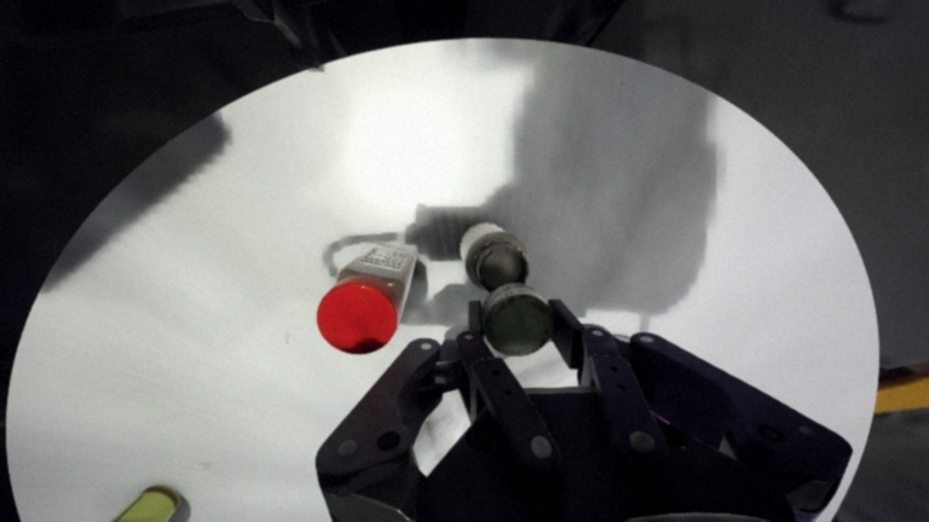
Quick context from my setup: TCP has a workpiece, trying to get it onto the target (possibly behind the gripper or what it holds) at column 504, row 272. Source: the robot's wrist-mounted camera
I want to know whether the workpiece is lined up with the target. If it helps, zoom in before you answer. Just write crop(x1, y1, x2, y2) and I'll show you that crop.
crop(420, 190, 600, 370)
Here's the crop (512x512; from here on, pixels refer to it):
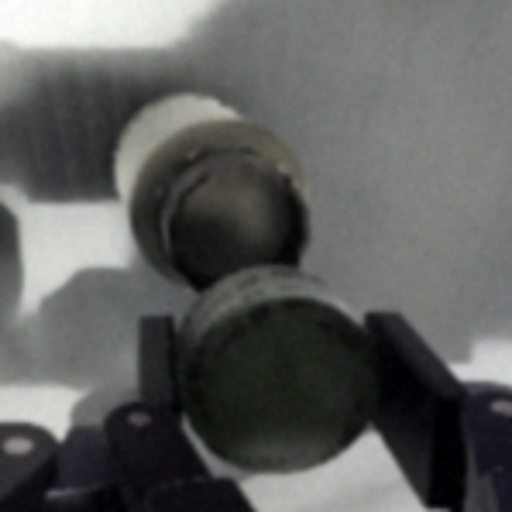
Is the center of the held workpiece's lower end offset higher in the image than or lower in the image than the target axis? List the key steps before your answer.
Leading end at (268, 353), target at (240, 234)
Gap along the axis ≈ 22.5 mm
Pushed straight on, it lands at (243, 313)
Its miss has a component of 79.3 px down in the image
Scale that way ≈ 4.08 px/mm
Offset = 79.3 / 4.08 = 19.4 mm
Answer: Lower
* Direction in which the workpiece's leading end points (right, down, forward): [-0.02, -0.30, 0.95]
